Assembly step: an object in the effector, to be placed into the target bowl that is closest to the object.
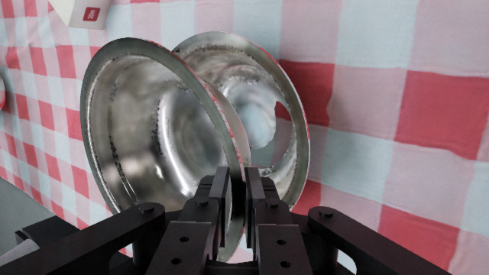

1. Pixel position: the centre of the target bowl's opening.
(216, 137)
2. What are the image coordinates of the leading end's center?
(202, 142)
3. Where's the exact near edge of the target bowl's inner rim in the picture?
(292, 111)
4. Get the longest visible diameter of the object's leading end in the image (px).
111 px
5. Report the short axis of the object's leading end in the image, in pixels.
75 px
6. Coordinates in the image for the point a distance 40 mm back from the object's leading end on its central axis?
(152, 163)
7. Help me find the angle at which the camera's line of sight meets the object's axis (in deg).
48°
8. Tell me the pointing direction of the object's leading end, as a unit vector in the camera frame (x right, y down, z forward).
[0.59, -0.28, 0.75]
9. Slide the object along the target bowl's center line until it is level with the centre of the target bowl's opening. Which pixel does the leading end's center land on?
(210, 139)
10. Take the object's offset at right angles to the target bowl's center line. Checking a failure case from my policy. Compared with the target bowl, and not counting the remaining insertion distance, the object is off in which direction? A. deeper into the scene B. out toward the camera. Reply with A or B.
A
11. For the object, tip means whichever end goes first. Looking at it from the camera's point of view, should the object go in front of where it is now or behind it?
front
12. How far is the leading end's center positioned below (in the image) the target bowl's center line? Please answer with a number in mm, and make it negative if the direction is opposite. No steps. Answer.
0.2
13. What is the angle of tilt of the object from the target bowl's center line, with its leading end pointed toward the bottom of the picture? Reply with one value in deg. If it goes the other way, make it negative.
-3
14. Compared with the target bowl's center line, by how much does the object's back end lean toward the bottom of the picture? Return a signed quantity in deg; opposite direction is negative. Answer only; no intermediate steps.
3
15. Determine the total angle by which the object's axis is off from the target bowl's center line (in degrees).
4°
